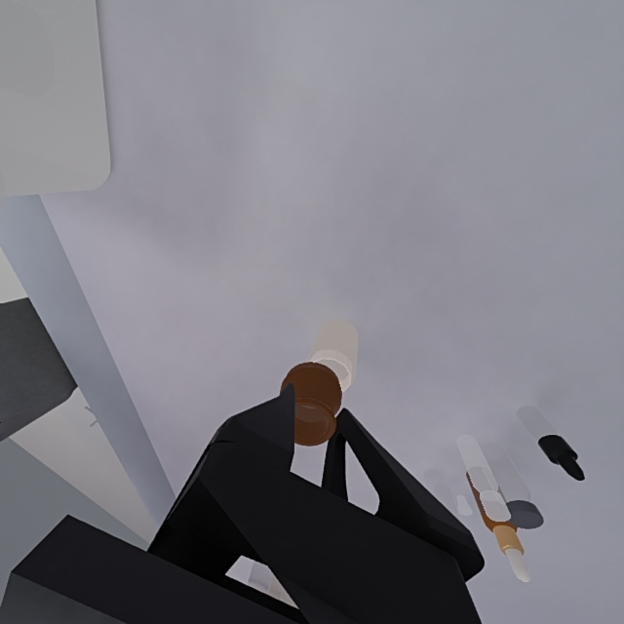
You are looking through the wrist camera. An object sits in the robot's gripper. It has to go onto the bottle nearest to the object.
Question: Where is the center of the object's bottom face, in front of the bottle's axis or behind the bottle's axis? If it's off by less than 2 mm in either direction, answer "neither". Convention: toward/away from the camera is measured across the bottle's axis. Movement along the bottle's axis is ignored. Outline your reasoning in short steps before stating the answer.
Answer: Leading end at (312, 386), bottle at (328, 376)
Gap along the axis ≈ 18.1 mm
Pushed straight on, it lands at (317, 370)
Its miss has a component of 2.9 px toward the viewer
Scale that way ≈ 1.04 px/mm
Offset = 2.9 / 1.04 = 2.8 mm
Answer: in front

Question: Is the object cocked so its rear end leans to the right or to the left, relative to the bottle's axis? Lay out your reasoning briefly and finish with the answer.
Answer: Leading end at (312, 386)
30 mm back along its center line: (307, 419)
If it were straight, that would be at (301, 421)
The difference has a component of 5.3 px to the right
At about 1.75 px/mm, that's 5.3 / 1.75 = 3.0 mm
Its rear end leans asin(3.0 / 30) = 6° that way, so its leading end points to the left
Answer: right

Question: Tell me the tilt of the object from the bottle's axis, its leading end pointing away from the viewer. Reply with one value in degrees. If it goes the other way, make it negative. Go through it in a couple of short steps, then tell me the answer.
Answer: If it were straight, the object would be seen about 43° from end-on
It's seen about 38° from end-on
Its rear end leans 43 - 38 = 5° toward the viewer, so its leading end points away from the viewer
Answer: +5
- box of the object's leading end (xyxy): [284, 362, 339, 408]
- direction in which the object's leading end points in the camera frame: [0.10, -0.33, 0.94]
